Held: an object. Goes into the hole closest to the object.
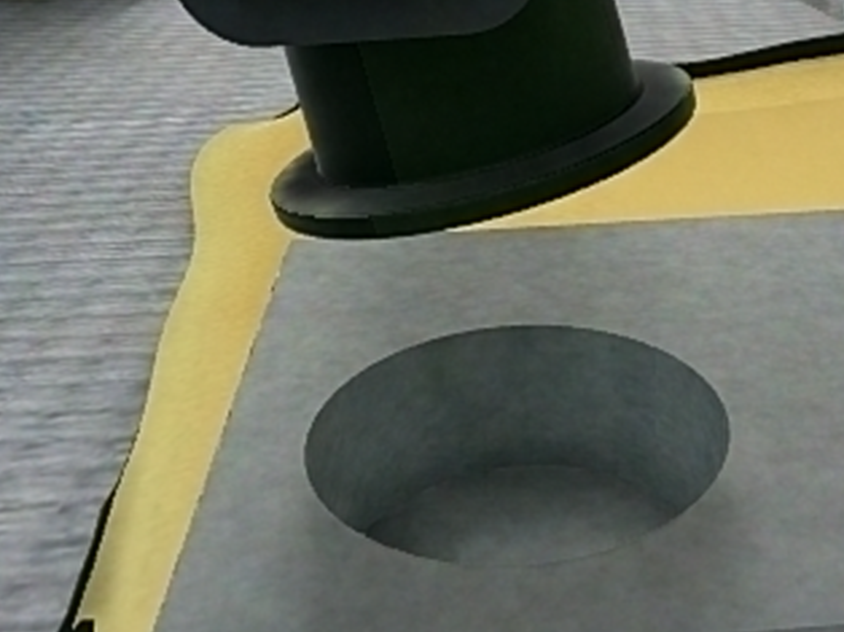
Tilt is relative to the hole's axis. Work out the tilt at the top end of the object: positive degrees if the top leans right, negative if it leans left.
-12°

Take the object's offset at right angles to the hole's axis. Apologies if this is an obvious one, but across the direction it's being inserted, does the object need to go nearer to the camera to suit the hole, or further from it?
nearer

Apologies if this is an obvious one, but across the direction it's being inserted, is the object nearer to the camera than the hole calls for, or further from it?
further

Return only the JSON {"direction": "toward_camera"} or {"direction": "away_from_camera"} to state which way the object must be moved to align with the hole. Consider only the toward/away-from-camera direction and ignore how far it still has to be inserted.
{"direction": "toward_camera"}

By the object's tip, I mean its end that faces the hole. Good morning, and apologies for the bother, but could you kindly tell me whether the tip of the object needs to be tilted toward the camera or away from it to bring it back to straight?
Away

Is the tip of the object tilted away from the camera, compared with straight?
No

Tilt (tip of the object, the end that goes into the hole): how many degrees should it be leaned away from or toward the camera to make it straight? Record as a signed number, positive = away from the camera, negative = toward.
4°

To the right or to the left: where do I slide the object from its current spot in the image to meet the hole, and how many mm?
To the right, 1.3 mm
